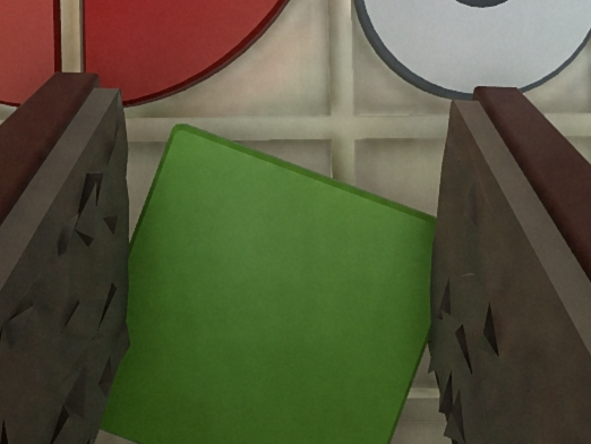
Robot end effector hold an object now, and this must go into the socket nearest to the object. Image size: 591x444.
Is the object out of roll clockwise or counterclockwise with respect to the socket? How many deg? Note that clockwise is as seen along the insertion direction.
21° clockwise

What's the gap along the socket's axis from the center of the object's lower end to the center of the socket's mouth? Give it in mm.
Can't tell exactly when looking along the axis: probably 5 to 16 mm. A look from the side would settle it.

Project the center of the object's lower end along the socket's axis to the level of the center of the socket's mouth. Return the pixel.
(272, 286)

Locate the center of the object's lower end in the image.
(267, 312)

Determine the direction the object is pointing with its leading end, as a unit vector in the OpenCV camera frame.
[0.00, 0.01, 1.00]

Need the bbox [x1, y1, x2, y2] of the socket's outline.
[80, 137, 337, 401]

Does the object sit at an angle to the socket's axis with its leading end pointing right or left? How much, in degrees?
1° left

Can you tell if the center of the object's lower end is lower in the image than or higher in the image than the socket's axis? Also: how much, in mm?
1.7 mm lower

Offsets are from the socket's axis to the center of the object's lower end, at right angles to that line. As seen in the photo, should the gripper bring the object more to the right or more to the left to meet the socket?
It should bring it more to the left.

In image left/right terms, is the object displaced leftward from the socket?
No

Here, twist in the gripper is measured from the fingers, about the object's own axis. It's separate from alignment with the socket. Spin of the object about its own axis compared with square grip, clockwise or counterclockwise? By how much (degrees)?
19° clockwise

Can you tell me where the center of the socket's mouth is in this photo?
(208, 269)

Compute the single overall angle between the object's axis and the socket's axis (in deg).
1
